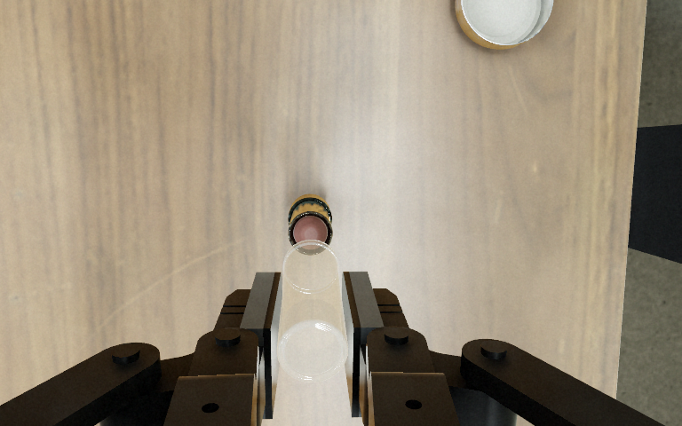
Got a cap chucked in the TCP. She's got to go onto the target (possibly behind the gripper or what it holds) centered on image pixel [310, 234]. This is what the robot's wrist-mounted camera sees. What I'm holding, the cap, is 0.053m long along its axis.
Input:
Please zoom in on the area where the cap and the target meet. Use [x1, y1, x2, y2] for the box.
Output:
[250, 190, 390, 330]
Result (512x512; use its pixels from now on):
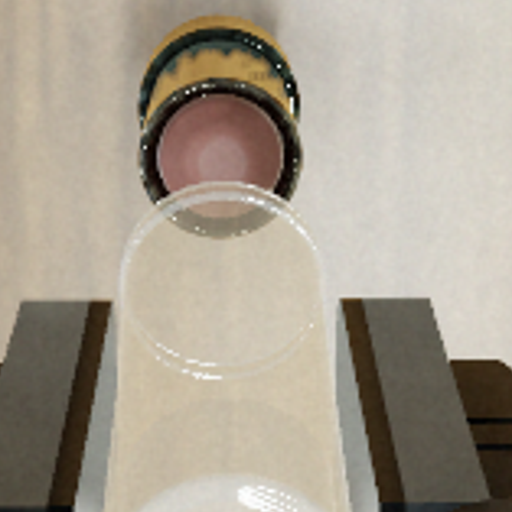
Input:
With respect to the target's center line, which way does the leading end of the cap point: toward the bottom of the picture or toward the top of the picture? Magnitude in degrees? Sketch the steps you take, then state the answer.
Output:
Leading end at (222, 274)
30 mm back along its center line: (225, 433)
If it were straight, that would be at (224, 353)
The difference has a component of 81.7 px toward the bottom of the picture
At about 12.95 px/mm, that's 81.7 / 12.95 = 6.3 mm
Its rear end leans asin(6.3 / 30) = 12° that way, so its leading end points toward the top of the picture
So: up, 12°
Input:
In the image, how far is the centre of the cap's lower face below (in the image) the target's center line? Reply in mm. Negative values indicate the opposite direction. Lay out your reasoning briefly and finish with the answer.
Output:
Leading end at (222, 274), target at (220, 163)
Gap along the axis ≈ 3.0 mm
Pushed straight on, it lands at (222, 268)
Its miss has a component of 104.4 px toward the bottom of the picture
Scale that way ≈ 10.88 px/mm
Offset = 104.4 / 10.88 = 9.6 mm
So: 9.6
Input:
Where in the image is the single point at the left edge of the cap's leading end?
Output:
(120, 275)
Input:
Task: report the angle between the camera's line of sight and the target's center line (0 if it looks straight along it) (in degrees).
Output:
8°
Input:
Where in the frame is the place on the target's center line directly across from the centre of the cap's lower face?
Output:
(220, 168)
